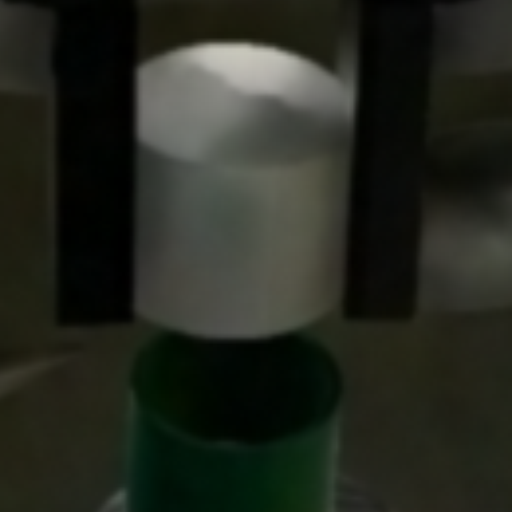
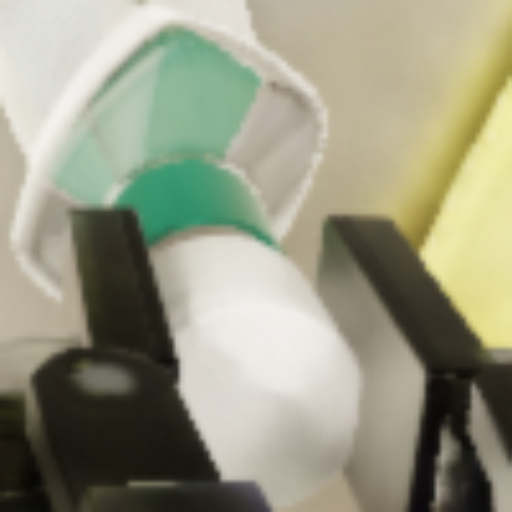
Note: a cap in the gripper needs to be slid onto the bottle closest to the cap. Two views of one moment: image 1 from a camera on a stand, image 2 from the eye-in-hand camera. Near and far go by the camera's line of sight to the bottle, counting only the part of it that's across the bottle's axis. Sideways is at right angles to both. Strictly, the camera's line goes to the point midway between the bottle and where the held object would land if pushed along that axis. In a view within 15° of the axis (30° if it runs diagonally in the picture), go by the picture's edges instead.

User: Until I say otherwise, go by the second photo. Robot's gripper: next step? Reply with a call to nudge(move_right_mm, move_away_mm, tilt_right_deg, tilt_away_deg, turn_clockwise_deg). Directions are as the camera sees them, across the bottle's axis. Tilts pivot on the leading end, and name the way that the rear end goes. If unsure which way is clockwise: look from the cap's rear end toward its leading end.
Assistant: nudge(0.6, 2.3, -3, 6, 0)
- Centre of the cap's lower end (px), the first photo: (226, 271)
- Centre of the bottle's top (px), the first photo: (236, 381)
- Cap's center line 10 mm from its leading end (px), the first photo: (231, 182)
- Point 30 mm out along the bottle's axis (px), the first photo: (250, 137)
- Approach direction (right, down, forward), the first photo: [-0.03, 0.77, 0.64]
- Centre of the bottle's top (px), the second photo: (205, 296)
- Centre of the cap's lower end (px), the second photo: (213, 335)
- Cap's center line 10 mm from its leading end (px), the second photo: (232, 374)
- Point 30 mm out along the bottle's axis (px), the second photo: (256, 444)
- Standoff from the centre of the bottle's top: 12.2 mm
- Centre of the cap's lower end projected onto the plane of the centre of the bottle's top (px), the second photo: (195, 281)
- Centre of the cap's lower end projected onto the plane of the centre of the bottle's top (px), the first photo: (221, 368)

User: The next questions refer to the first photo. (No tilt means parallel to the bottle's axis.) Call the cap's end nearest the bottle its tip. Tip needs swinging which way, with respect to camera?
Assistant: Away from the camera.

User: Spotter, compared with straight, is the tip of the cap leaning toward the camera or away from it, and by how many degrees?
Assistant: Toward the camera, 6°
